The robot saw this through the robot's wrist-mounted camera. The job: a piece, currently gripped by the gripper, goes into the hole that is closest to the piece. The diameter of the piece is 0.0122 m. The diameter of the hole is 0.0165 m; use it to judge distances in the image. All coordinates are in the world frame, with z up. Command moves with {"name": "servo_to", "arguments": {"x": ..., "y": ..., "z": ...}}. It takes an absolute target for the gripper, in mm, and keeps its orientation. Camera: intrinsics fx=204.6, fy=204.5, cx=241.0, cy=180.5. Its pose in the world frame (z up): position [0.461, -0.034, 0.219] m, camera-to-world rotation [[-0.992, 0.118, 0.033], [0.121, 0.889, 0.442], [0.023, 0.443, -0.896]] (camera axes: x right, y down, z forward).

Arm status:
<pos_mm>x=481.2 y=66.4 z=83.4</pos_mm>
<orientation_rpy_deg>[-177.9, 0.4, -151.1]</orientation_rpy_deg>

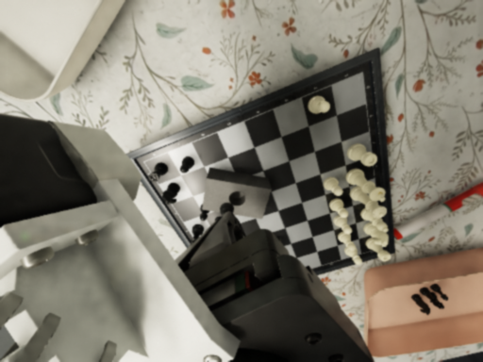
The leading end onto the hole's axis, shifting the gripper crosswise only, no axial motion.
{"name": "servo_to", "arguments": {"x": 472.7, "y": 71.2, "z": 83.4}}
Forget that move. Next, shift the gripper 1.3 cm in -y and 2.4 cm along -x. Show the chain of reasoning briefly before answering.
Now at x=481.2 y=66.4 z=83.4
Move by x=-24.0 y=-13.0 z=0.0
x: 481.2 - 24.0 = 457.2
y: 66.4 - 13.0 = 53.4
z: 83.4 + 0.0 = 83.4
Final answer: {"name": "servo_to", "arguments": {"x": 457.2, "y": 53.4, "z": 83.4}}
